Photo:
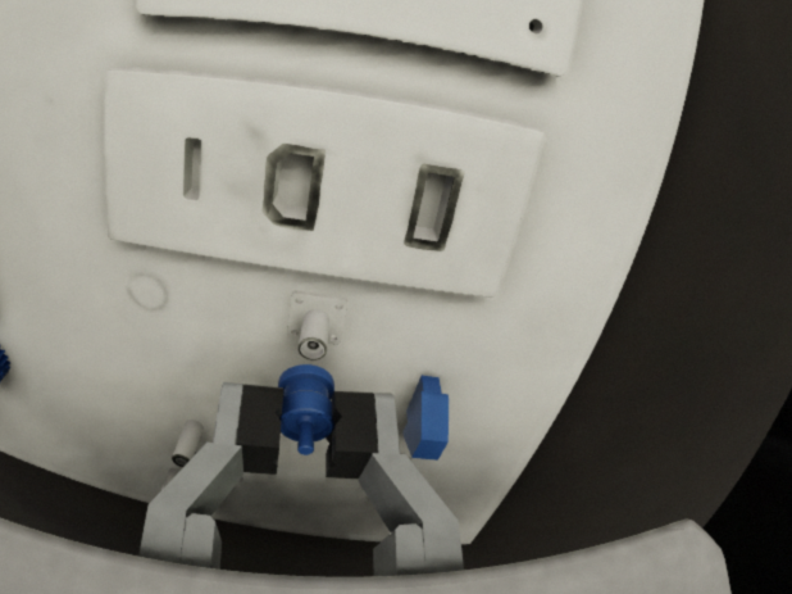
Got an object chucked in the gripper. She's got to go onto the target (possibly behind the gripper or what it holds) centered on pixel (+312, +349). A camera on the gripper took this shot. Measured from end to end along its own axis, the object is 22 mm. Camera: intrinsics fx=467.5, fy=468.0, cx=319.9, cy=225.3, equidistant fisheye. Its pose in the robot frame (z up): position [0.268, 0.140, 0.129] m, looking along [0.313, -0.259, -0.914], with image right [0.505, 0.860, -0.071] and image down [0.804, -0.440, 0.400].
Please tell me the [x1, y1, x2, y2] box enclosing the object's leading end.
[278, 363, 334, 400]
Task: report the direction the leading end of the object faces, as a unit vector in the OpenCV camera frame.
[-0.02, -0.46, 0.89]
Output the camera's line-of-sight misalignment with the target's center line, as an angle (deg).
39 deg
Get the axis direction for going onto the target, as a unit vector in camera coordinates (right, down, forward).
[0.07, -0.40, 0.91]
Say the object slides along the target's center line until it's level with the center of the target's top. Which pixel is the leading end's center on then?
[310, 349]
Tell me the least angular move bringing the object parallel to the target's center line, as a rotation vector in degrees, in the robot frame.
[3, -6, 0]
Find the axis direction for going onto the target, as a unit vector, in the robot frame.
[0.00, 0.00, -1.00]
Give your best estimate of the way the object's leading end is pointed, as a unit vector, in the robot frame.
[-0.10, -0.04, -0.99]
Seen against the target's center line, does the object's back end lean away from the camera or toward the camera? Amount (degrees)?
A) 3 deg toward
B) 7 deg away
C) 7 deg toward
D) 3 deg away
D
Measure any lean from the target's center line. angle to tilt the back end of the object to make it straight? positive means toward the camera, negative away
+3°
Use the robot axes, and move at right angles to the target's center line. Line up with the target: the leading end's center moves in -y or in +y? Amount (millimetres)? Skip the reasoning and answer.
+y, 0.4 mm
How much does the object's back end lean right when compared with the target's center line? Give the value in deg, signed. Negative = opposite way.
5
